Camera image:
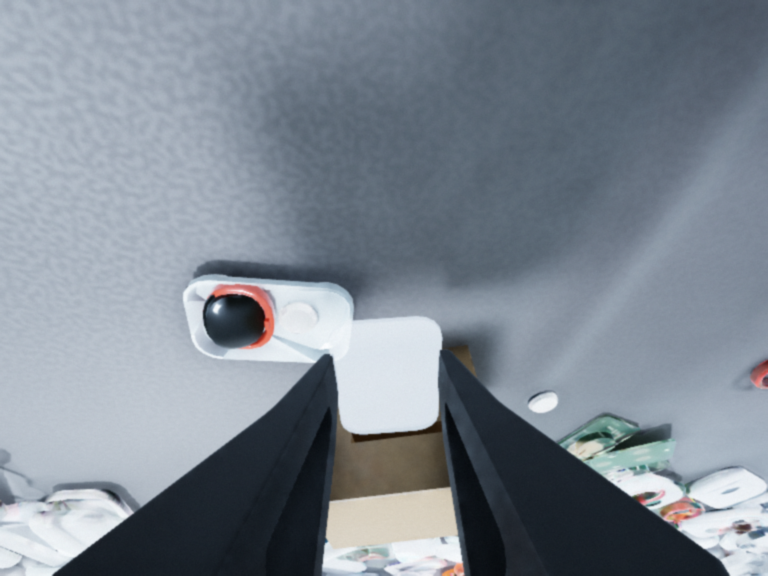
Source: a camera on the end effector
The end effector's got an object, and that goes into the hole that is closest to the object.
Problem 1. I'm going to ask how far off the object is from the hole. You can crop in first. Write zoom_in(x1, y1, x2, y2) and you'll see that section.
zoom_in(260, 270, 510, 520)
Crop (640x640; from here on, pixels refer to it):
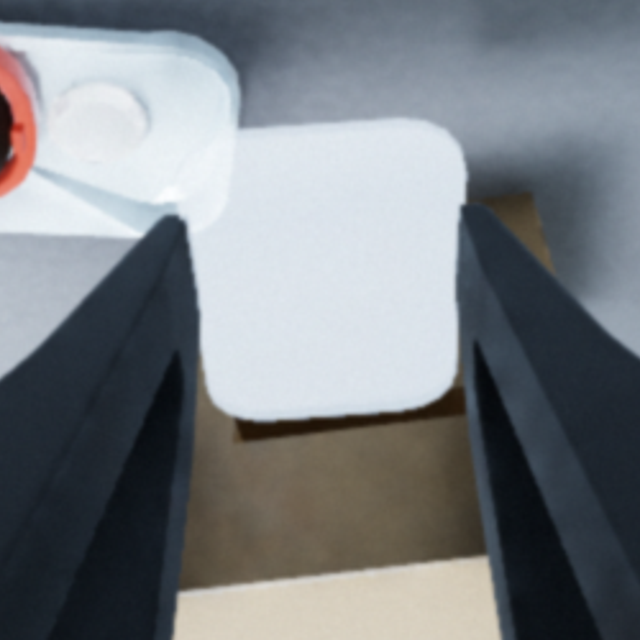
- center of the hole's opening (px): x=360, y=413
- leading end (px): x=333, y=410
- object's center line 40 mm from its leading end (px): x=321, y=179
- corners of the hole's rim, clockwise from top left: x=233, y=415, x=486, y=383, x=491, y=411, x=233, y=443
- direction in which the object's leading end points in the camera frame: [0.04, 0.82, 0.57]
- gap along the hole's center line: 1.5 mm
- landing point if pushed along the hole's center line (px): x=335, y=416
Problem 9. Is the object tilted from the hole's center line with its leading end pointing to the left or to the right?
left
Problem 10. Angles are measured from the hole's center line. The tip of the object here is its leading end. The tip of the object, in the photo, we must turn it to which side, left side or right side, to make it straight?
right
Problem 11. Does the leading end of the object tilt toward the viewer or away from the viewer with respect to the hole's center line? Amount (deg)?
toward, 4.5 degrees
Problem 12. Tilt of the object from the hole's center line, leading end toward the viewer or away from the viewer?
toward
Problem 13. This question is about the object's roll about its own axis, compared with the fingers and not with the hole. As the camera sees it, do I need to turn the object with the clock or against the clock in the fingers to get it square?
with
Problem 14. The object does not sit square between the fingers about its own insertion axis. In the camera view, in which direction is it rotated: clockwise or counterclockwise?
Counterclockwise
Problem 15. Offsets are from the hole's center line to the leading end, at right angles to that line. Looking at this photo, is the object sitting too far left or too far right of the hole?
It's sitting too far left.
